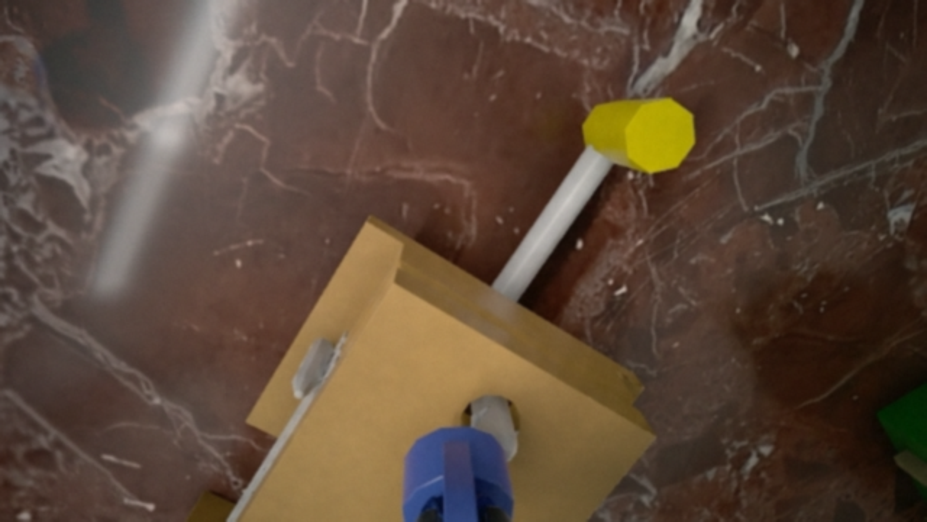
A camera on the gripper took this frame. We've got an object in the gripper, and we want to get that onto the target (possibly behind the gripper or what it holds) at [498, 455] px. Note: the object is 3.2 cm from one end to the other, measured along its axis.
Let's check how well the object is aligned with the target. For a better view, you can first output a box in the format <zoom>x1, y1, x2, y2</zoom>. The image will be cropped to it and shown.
<zoom>370, 322, 570, 522</zoom>
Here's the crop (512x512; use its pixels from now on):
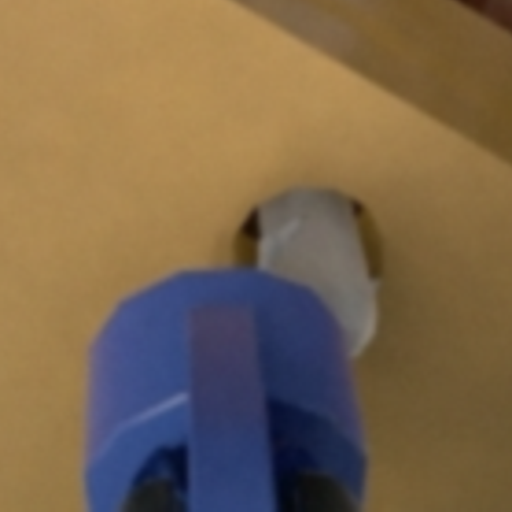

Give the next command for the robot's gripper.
Tilt the object's back end 11.9 deg nearer to the camera, pivoting on its leading end. Shift the object 0.0092 m to the right and 0.0015 m further from the camera. Then slide it straight on.

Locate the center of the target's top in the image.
(328, 342)

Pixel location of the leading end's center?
(219, 358)

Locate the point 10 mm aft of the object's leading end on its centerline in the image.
(225, 465)

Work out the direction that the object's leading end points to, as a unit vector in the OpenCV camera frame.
[-0.06, -0.47, 0.88]

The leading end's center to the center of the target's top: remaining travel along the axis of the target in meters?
0.0023 m

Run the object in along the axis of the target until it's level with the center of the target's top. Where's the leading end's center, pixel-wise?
(218, 340)
